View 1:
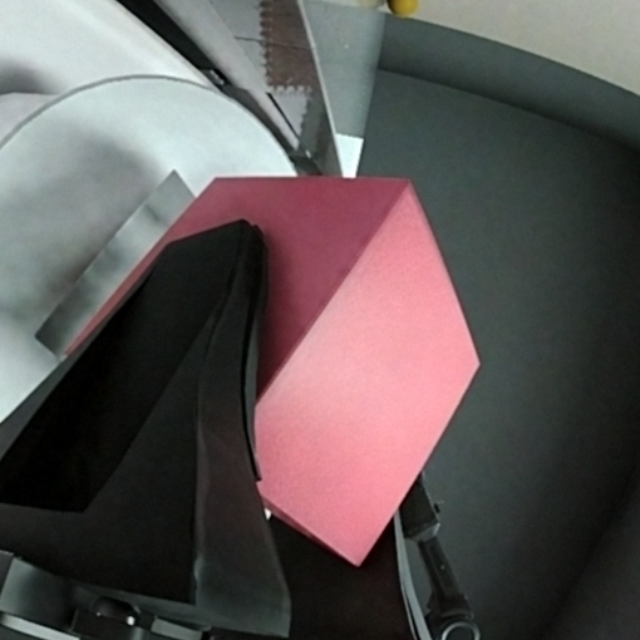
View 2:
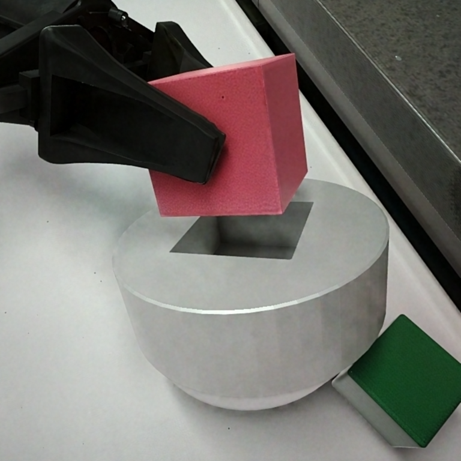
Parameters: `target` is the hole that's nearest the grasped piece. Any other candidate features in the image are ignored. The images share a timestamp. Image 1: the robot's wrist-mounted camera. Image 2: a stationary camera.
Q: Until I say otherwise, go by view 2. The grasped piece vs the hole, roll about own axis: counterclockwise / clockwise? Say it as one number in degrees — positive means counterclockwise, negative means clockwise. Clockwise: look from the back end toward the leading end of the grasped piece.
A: 0
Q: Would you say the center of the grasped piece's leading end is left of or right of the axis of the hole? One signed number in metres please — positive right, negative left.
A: -0.0011
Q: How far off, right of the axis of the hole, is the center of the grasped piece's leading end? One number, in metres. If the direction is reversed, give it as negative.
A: -0.0011
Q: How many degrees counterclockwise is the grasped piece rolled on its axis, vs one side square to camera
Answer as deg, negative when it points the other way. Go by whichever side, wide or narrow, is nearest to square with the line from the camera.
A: -22
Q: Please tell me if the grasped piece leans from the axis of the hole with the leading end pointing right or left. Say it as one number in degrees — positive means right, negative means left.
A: 1
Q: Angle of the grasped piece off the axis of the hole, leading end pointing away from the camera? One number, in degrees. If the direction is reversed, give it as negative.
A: -4
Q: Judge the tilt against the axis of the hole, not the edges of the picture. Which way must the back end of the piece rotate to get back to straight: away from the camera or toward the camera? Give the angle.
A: Toward the camera, 4°
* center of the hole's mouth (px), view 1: [169, 315]
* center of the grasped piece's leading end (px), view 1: [208, 331]
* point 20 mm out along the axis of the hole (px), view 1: [212, 328]
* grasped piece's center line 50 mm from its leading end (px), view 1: [350, 381]
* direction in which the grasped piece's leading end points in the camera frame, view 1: [-0.63, -0.22, 0.75]
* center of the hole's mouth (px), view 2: [245, 225]
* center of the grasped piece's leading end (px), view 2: [239, 193]
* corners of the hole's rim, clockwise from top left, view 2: [213, 200], [314, 201], [291, 260], [168, 252]
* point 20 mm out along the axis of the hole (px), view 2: [240, 190]
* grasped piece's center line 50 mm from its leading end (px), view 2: [221, 91]
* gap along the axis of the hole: 0.0188 m
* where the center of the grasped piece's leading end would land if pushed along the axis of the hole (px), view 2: [243, 225]
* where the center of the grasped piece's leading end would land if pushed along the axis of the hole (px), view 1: [168, 318]
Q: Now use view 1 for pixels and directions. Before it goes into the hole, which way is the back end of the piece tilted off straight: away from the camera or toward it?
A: The back end is tilted 4° toward the camera.
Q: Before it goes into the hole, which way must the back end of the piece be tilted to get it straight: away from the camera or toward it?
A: The back end must be tilted 4° away from the camera.
